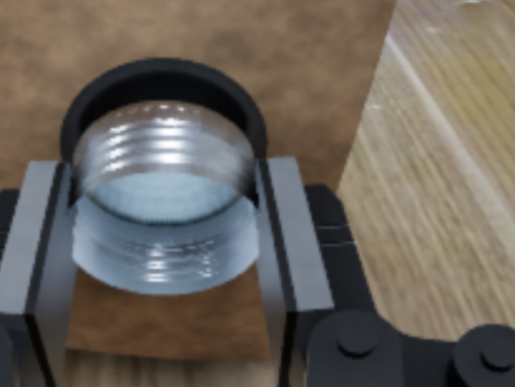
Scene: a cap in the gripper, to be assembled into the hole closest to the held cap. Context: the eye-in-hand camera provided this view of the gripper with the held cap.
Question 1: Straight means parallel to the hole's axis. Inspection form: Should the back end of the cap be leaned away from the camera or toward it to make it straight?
The back end should be leaned 10° toward the camera.
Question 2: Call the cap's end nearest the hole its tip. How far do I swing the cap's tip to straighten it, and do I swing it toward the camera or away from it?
10°, away from the camera
